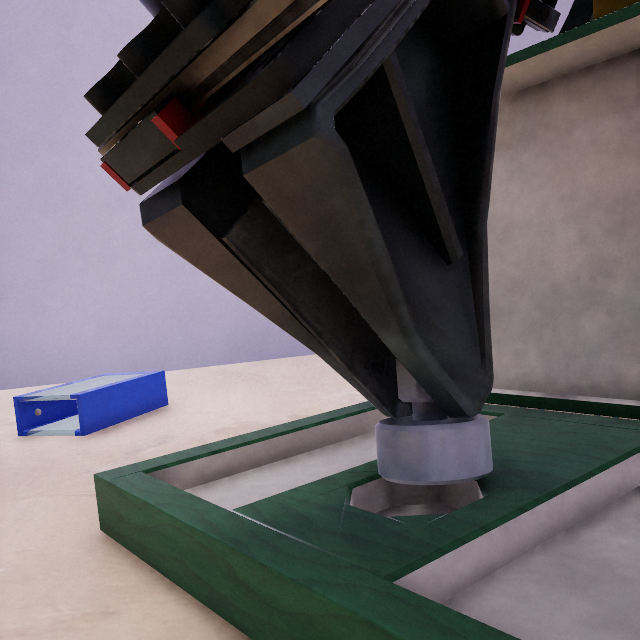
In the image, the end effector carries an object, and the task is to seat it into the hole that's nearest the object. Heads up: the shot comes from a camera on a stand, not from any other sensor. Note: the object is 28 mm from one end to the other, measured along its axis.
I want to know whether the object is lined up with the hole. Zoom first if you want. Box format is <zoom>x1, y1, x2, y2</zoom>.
<zoom>290, 270, 590, 570</zoom>
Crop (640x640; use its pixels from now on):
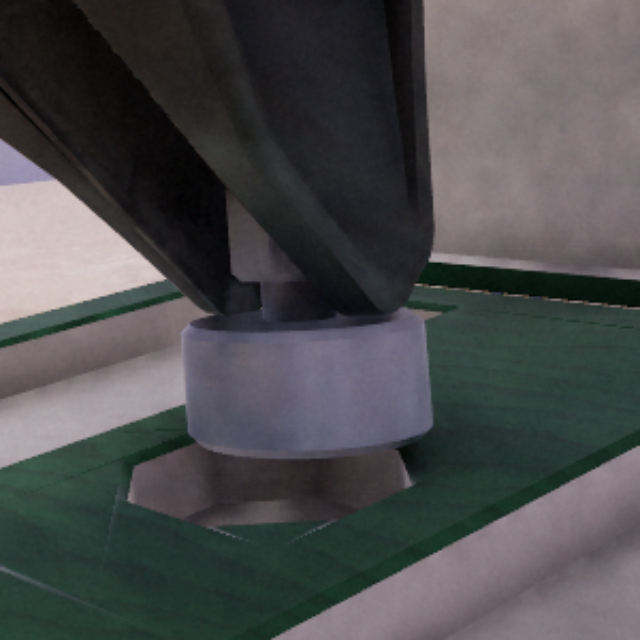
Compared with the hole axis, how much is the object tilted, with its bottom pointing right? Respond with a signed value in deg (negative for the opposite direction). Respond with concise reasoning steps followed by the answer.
Bottom at [309, 434]
10 mm back along its center line: [302, 341]
If it were straight, that would be at [301, 343]
The difference has a component of 1.4 px right
At about 9.39 px/mm, that's 1.4 / 9.39 = 0.1 mm
Its top leans asin(0.1 / 10) = 1° that way, so its bottom points left
=> -1
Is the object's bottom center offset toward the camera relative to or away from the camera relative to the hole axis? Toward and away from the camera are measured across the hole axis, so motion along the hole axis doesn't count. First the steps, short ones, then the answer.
Bottom at [309, 434], hole at [265, 467]
Gap along the axis ≈ 2.2 mm
Pushed straight in, it lands at [311, 455]
Its miss has a component of 10.2 px away from the camera
Scale that way ≈ 3.14 px/mm
Offset = 10.2 / 3.14 = 3.2 mm
=> away
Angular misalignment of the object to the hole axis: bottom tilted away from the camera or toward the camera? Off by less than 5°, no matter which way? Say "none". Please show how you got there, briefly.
If it were straight, the object would be seen about 72° from end-on
It's seen about 79° from end-on
Its top leans 79 - 72 = 7° away from the camera, so its bottom points toward the camera
=> toward
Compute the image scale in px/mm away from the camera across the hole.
3.2
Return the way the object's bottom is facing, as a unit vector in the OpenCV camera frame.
[0.07, 1.00, -0.06]
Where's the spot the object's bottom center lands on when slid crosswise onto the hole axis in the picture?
[263, 447]
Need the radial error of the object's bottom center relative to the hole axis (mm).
6.0
